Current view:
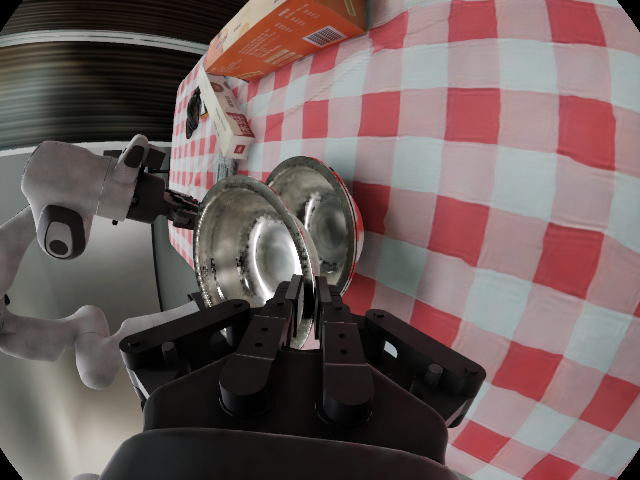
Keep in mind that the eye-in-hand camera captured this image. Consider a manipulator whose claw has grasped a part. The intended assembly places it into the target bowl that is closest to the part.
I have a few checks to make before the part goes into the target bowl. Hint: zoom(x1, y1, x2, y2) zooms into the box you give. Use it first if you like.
zoom(170, 130, 470, 430)
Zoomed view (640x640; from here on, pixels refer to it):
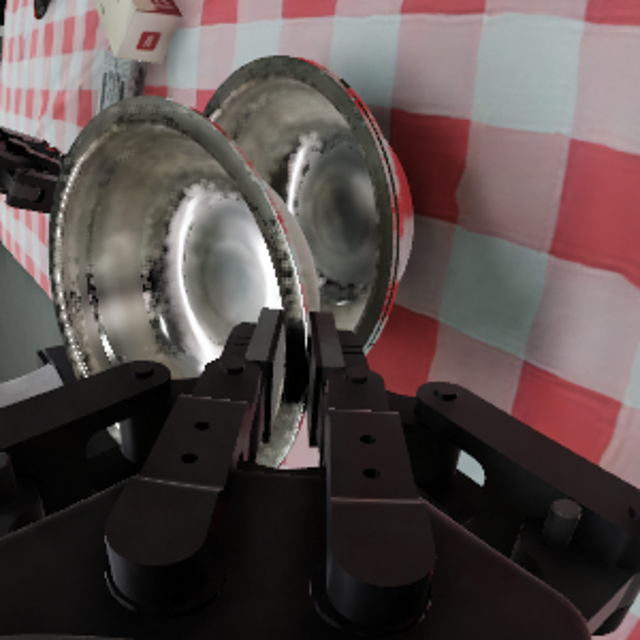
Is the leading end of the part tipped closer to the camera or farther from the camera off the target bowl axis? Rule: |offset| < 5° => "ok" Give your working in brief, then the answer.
If it were straight, the part would be seen about 57° from end-on
It's seen about 46° from end-on
Its tail end leans 57 - 46 = 11° closer to the camera, so its leading end points farther from the camera
So: Farther
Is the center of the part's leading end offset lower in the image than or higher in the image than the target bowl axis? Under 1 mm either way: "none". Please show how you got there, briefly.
Leading end at [236, 281], target bowl at [265, 222]
Gap along the axis ≈ 19.0 mm
Pushed straight in, it lands at [275, 274]
Its miss has a component of 52.6 px down in the image
Scale that way ≈ 2.52 px/mm
Offset = 52.6 / 2.52 = 20.9 mm
So: Lower
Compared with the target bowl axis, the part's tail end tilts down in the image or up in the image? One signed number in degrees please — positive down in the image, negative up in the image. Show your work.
Leading end at [236, 281]
30 mm back along its center line: [175, 298]
If it were straight, that would be at [165, 293]
The difference has a component of 5.1 px down in the image
At about 2.91 px/mm, that's 5.1 / 2.91 = 1.8 mm
Its tail end leans asin(1.8 / 30) = 3° that way, so its leading end points up in the image
So: 3
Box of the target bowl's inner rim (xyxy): [191, 71, 377, 368]
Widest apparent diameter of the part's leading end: 190 px
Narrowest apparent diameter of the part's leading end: 133 px
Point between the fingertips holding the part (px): [295, 351]
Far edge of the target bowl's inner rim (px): [193, 237]
